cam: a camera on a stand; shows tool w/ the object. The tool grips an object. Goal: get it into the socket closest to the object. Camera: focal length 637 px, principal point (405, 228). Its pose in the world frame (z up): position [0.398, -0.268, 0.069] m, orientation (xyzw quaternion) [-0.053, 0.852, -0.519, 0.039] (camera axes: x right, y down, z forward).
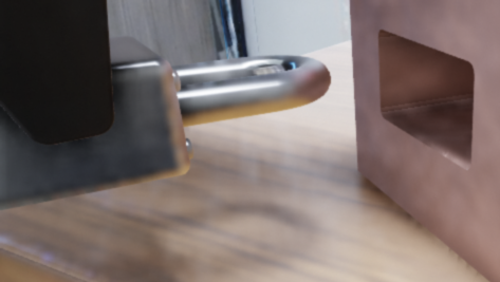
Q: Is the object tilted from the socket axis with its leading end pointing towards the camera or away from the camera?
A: Away
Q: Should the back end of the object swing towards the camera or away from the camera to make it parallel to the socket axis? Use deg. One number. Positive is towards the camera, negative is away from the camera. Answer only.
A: -2.0
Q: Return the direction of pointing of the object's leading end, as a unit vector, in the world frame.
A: [-0.80, -0.60, 0.00]
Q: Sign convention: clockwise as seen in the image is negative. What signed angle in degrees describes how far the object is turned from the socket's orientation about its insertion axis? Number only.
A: 3.6
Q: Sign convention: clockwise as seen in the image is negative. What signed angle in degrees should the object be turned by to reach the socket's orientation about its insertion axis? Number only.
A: -3.6
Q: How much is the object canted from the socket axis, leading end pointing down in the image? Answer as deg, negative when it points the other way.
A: -0.8
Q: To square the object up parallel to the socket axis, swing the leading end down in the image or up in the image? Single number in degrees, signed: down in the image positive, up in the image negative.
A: 0.8
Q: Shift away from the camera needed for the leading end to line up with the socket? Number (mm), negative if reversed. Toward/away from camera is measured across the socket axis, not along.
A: -6.7
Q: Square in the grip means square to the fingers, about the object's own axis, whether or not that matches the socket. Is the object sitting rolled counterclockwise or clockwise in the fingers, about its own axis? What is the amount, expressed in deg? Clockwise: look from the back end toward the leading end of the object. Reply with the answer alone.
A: Clockwise, 4.0°
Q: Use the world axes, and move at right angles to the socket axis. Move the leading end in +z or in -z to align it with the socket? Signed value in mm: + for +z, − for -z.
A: -5.0
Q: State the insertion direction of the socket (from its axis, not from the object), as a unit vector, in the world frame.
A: [-0.82, -0.57, 0.00]
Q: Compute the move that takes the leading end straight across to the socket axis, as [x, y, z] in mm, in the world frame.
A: [-4.7, 6.9, -5.0]
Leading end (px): (325, 73)
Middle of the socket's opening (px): (420, 94)
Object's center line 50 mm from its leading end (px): (62, 110)
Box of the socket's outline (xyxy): [377, 28, 474, 172]
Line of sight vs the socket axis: 63.0°
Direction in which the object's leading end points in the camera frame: [0.87, -0.24, 0.43]
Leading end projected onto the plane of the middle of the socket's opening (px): (402, 63)
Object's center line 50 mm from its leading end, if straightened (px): (61, 106)
